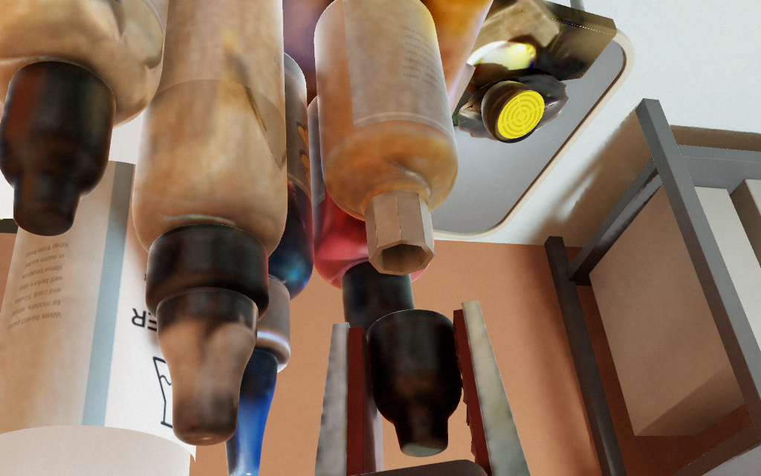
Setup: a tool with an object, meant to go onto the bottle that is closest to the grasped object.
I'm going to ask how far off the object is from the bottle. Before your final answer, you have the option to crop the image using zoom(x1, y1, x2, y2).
zoom(220, 126, 570, 476)
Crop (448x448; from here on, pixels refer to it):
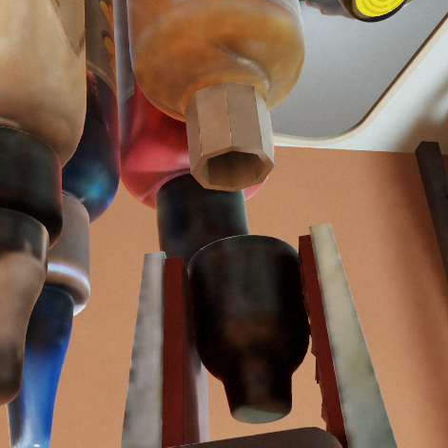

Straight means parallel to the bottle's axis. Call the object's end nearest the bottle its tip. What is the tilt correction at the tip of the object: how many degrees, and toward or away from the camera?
3° toward the camera

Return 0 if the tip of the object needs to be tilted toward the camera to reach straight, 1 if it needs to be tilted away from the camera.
0

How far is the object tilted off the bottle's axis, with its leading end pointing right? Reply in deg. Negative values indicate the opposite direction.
0

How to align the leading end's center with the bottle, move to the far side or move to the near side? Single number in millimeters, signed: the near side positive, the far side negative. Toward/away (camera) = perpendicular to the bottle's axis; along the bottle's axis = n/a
4.9

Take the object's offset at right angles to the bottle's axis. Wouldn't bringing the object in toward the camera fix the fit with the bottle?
Yes

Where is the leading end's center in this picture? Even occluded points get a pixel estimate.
(243, 263)

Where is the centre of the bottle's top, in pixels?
(232, 169)

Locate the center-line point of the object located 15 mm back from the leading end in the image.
(252, 342)

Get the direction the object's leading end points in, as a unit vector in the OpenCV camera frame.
[-0.08, -0.80, 0.60]

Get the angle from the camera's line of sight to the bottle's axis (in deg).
57

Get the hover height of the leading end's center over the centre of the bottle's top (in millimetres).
16.2

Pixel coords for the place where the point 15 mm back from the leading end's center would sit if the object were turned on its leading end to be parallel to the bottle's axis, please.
(253, 344)

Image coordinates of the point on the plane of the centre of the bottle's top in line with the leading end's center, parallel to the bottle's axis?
(233, 184)
